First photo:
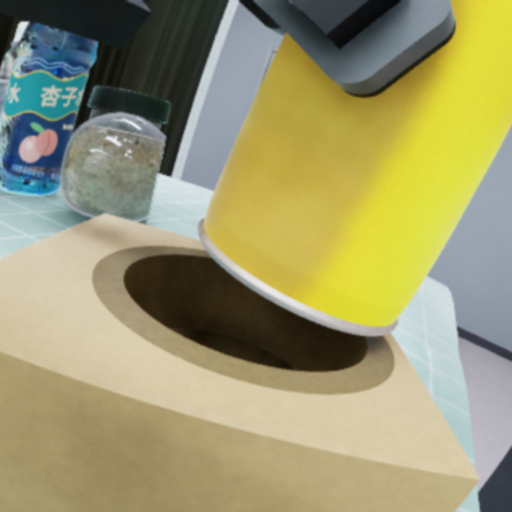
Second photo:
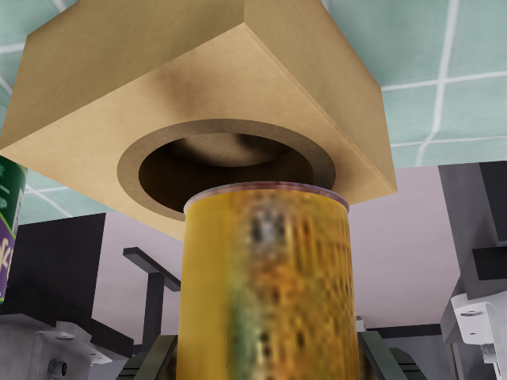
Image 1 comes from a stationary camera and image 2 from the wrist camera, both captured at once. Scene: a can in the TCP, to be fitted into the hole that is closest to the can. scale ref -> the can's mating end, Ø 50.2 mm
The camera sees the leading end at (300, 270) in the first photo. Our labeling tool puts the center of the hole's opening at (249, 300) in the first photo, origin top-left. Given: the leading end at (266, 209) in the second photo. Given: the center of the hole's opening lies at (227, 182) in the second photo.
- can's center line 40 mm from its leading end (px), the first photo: (382, 111)
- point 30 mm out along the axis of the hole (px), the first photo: (295, 164)
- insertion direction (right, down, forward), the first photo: [-0.30, 0.88, 0.37]
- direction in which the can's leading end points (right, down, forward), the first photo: [-0.41, 0.80, 0.44]
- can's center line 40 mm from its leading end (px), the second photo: (267, 345)
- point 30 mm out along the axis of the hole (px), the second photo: (225, 276)
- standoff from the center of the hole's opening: 7.8 mm
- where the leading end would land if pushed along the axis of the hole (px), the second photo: (265, 187)
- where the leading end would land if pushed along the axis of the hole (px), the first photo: (289, 300)

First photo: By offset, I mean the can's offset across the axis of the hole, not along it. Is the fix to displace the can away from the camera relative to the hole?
No

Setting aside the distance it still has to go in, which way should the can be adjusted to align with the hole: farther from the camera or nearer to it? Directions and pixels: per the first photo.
Nearer

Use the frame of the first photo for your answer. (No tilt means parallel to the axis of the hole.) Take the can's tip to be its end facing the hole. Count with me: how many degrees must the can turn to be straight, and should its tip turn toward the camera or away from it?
4.4 degrees, toward the camera.

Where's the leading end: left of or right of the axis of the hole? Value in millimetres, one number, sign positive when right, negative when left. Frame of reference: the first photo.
8.3

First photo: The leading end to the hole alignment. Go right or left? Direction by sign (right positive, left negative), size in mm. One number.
-8.3

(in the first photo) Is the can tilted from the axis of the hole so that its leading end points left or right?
left
